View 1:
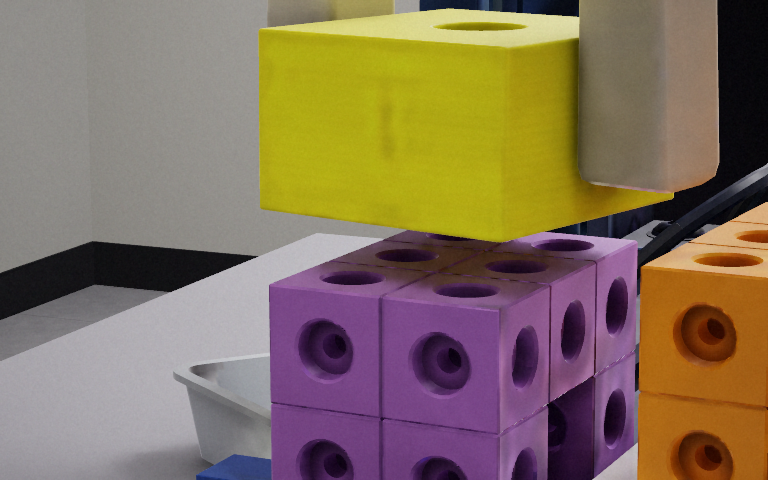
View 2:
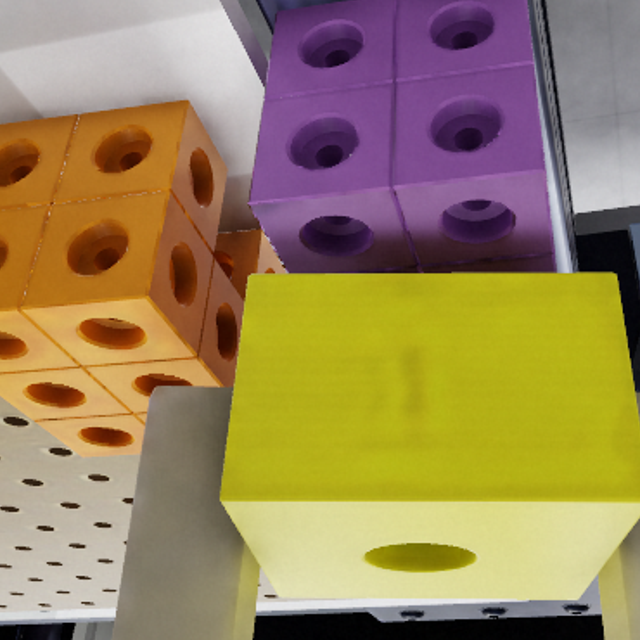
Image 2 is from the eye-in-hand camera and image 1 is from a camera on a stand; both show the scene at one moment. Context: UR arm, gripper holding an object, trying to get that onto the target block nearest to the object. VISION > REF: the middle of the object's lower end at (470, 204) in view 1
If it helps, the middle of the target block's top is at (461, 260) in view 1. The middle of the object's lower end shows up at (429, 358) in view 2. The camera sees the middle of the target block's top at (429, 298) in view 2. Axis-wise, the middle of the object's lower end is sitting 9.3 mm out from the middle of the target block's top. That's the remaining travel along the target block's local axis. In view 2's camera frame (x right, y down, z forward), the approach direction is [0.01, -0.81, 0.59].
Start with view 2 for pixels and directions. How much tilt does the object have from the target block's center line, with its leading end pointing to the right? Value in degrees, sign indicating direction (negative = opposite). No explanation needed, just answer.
0
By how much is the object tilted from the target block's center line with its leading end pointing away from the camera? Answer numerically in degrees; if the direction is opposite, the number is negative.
-1
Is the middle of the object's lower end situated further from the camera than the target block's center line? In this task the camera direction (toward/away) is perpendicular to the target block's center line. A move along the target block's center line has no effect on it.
yes
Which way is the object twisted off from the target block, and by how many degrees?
Clockwise, 11°
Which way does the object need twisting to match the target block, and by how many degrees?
Counterclockwise, 11°
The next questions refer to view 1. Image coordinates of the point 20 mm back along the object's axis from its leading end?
(471, 85)
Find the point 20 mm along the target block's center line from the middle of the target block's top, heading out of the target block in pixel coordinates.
(461, 143)
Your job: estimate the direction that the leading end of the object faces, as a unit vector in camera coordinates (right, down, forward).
[0.00, 0.98, 0.18]
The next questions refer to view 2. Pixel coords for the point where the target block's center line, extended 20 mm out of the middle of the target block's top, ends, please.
(430, 416)
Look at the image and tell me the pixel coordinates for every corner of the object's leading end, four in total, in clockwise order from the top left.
(247, 271), (617, 271), (563, 421), (293, 420)
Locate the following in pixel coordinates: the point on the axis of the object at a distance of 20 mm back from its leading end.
(430, 485)
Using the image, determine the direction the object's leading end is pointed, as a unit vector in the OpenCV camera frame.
[0.01, -0.82, 0.58]
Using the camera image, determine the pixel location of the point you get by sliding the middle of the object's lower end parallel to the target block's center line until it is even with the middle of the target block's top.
(429, 306)
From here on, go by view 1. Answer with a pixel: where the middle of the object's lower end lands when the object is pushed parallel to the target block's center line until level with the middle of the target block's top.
(469, 258)
